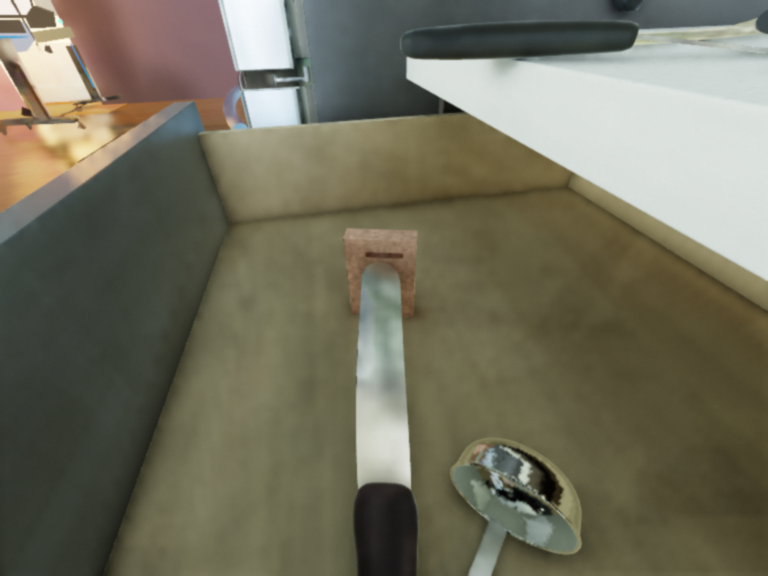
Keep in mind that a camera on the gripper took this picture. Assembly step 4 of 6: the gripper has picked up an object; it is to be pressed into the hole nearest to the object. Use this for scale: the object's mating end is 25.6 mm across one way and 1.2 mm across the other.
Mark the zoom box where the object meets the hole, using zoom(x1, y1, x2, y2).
zoom(300, 220, 450, 370)
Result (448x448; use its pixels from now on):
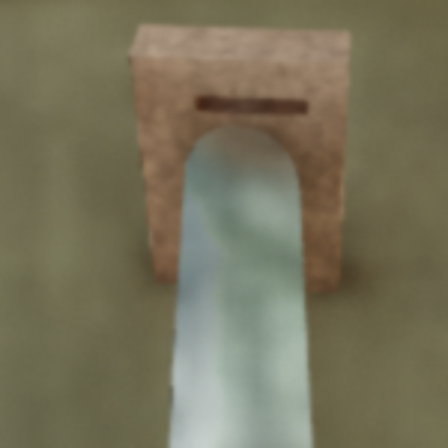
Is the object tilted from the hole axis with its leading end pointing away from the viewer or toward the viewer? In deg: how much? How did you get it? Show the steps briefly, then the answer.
Leading end at [242, 127]
50 mm back along its center line: [242, 279]
If it were straight, that would be at [216, 258]
The difference has a component of 18.2 px away from the viewer
At about 3.31 px/mm, that's 18.2 / 3.31 = 5.5 mm
Its tail end leans asin(5.5 / 50) = 6° that way, so its leading end points toward the viewer
Final answer: Toward, 6°
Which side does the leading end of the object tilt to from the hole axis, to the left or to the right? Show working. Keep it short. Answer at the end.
Leading end at [242, 127]
50 mm back along its center line: [242, 279]
If it were straight, that would be at [216, 258]
The difference has a component of 29.2 px to the right
At about 4.55 px/mm, that's 29.2 / 4.55 = 6.4 mm
Its tail end leans asin(6.4 / 50) = 7° that way, so its leading end points to the left
Final answer: Left
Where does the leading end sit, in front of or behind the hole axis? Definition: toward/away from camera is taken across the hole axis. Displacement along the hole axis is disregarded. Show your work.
Leading end at [242, 127], hole at [251, 106]
Gap along the axis ≈ 3.2 mm
Pushed straight in, it lands at [243, 120]
Its miss has a component of 15.8 px away from the viewer
Scale that way ≈ 3.22 px/mm
Offset = 15.8 / 3.22 = 4.9 mm
Final answer: Behind
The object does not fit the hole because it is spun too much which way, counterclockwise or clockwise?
clockwise
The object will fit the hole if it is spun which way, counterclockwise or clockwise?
counterclockwise
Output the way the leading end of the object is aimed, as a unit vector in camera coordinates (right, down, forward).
[-0.01, -0.73, 0.69]
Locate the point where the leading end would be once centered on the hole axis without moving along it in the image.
[250, 113]
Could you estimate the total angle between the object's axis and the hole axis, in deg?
10°
